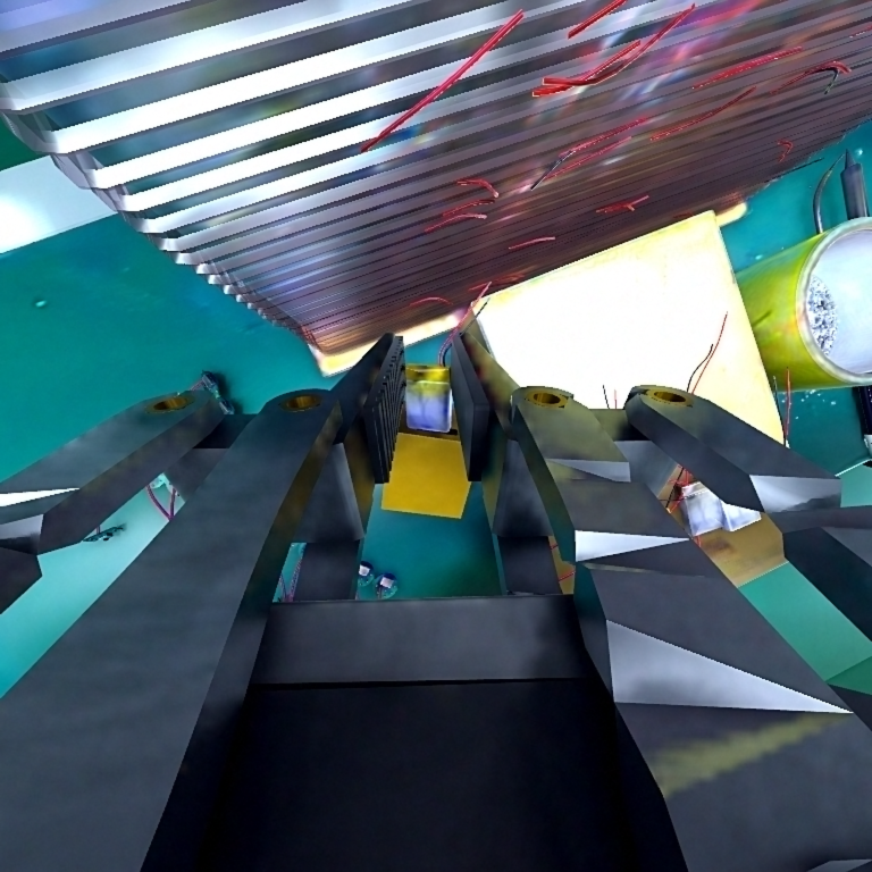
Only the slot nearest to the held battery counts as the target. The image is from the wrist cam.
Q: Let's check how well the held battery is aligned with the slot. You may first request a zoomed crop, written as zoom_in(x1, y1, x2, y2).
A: zoom_in(250, 230, 510, 490)
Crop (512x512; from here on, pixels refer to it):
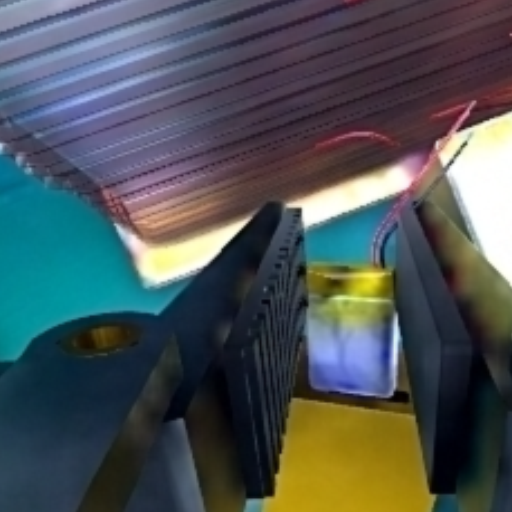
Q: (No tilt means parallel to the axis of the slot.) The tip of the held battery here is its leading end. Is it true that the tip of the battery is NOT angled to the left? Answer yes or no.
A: yes
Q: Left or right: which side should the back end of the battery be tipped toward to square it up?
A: Right
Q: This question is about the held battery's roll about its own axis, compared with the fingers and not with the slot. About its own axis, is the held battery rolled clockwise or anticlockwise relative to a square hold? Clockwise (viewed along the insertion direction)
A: clockwise
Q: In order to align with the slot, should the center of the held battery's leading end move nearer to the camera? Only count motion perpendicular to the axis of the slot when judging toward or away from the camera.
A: no
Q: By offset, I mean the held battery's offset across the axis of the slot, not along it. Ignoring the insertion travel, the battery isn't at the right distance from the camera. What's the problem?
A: It's too close to the camera.
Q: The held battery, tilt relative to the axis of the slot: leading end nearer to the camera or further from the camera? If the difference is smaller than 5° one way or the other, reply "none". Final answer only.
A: none
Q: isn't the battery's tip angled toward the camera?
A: no
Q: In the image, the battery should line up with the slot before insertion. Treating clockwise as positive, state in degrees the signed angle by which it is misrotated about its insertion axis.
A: +14°
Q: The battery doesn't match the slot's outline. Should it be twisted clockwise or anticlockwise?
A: anticlockwise
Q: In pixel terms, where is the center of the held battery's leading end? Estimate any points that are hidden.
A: [353, 389]
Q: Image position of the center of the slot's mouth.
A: [366, 391]
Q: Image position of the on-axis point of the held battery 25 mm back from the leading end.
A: [351, 284]
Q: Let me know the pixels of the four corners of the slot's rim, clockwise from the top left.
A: [323, 378], [408, 391], [410, 404], [321, 391]
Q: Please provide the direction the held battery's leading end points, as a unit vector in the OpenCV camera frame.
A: [0.01, 0.88, 0.48]
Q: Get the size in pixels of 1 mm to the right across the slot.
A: 4.1
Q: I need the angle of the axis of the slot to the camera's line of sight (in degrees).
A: 65
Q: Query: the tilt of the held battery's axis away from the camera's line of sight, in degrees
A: 63
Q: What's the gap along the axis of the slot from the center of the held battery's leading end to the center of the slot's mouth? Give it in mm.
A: 1.7 mm
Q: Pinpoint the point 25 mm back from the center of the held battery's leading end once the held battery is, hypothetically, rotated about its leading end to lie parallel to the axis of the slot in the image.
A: [371, 285]
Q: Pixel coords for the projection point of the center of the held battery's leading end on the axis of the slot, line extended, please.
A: [367, 385]
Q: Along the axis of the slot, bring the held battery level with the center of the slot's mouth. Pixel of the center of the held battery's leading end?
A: [352, 396]
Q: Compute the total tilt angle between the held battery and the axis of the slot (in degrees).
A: 10
